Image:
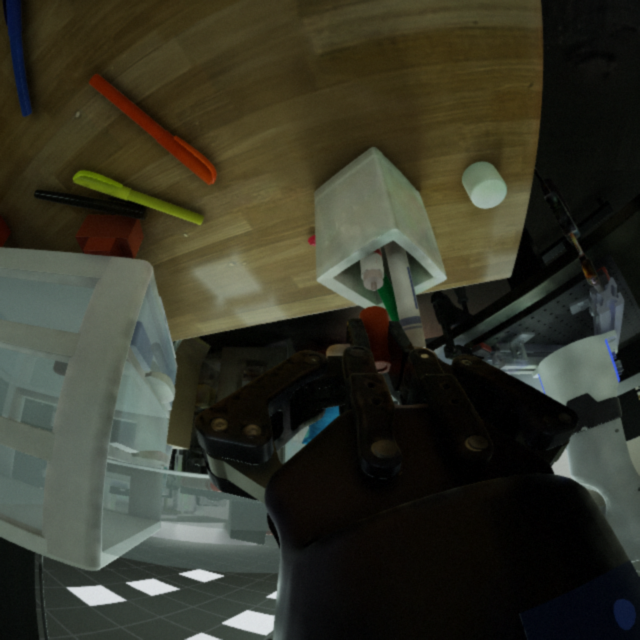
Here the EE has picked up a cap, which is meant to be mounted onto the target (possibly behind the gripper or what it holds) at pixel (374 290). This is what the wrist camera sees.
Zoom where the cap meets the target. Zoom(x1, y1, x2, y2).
zoom(320, 250, 440, 370)
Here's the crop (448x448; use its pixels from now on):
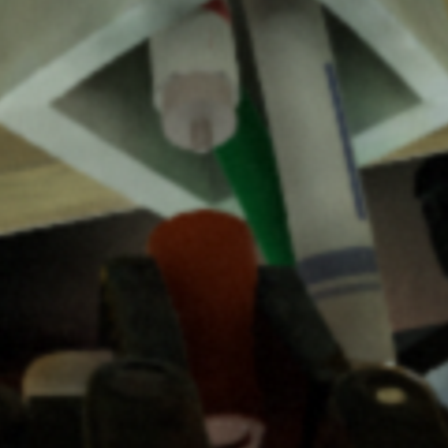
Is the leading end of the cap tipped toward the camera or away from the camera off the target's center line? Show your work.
If it were straight, the cap would be seen about 60° from end-on
It's seen about 53° from end-on
Its rear end leans 60 - 53 = 7° toward the camera, so its leading end points away from the camera
Answer: away
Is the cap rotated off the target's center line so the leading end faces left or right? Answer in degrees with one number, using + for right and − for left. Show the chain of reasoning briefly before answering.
Leading end at (200, 242)
30 mm back along its center line: (217, 420)
If it were straight, that would be at (220, 432)
The difference has a component of 1.8 px left
At about 7.41 px/mm, that's 1.8 / 7.41 = 0.2 mm
Its rear end leans asin(0.2 / 30) = 0° that way
Answer: 0
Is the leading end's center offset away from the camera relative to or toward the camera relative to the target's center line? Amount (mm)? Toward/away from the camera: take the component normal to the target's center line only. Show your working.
Leading end at (200, 242), target at (202, 150)
Gap along the axis ≈ 18.7 mm
Pushed straight on, it lands at (187, 138)
Its miss has a component of 13.2 px toward the camera
Scale that way ≈ 3.64 px/mm
Offset = 13.2 / 3.64 = 3.6 mm
Answer: toward, 3.6 mm
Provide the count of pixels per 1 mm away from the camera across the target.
3.6
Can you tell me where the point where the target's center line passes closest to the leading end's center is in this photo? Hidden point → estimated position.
(215, 252)
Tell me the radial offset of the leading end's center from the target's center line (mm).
4.2 mm
